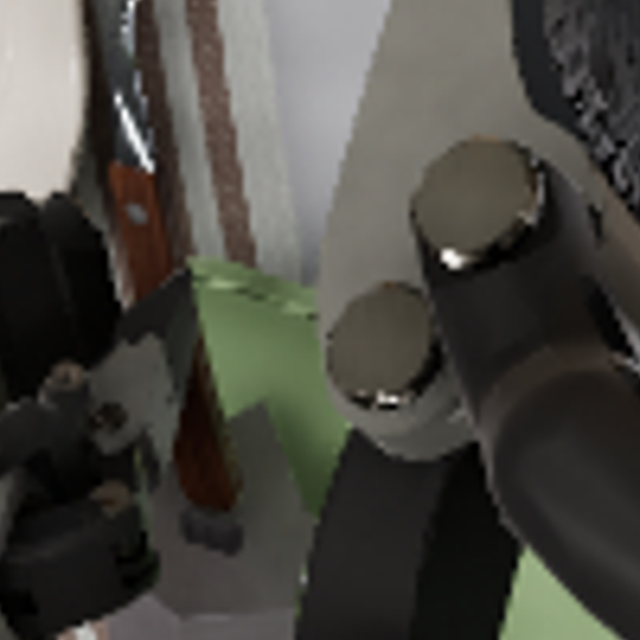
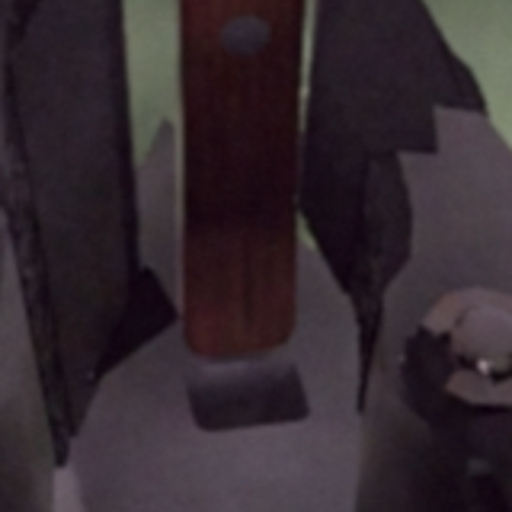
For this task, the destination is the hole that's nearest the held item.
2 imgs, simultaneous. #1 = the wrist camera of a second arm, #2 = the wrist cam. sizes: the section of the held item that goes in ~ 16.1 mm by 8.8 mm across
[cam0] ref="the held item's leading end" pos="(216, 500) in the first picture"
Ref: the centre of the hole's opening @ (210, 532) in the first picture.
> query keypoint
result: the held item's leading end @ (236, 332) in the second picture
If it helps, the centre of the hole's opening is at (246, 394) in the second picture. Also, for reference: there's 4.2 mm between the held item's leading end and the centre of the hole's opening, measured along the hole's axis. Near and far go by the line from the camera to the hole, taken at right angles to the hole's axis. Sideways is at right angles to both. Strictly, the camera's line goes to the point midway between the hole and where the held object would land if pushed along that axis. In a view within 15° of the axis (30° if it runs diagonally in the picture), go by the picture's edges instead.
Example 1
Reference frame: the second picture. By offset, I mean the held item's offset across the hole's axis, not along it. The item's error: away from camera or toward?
Away from the camera.
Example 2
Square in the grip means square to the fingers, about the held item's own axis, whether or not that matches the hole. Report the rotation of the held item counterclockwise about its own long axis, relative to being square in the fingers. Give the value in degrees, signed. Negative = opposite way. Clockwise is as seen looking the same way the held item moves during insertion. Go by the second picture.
9
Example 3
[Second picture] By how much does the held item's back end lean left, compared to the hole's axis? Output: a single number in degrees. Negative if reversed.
13
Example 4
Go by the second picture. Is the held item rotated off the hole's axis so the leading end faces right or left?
right
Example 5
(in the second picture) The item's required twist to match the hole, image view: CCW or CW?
CCW
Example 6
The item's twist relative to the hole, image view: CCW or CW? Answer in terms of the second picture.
CW
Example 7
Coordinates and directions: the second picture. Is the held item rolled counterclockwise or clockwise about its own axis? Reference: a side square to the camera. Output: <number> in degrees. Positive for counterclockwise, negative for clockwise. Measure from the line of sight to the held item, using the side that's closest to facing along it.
9
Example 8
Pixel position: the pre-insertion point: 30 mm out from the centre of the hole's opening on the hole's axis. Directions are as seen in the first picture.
(208, 453)
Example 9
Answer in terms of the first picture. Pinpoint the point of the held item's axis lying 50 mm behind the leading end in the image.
(176, 341)
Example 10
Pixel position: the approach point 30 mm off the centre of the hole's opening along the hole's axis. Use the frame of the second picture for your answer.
(306, 273)
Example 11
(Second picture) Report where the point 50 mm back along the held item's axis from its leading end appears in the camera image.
(237, 86)
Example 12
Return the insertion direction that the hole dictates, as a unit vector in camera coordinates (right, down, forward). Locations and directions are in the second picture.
[-0.23, 0.67, 0.71]
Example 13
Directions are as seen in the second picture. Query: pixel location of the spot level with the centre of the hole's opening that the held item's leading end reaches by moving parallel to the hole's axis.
(229, 348)
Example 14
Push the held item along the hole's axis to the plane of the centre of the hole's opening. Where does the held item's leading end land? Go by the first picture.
(216, 511)
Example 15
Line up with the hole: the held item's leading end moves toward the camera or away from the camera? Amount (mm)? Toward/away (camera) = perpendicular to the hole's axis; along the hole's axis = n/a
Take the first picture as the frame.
toward, 7.4 mm
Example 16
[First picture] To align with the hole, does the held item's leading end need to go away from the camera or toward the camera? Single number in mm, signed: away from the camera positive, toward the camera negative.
-7.4
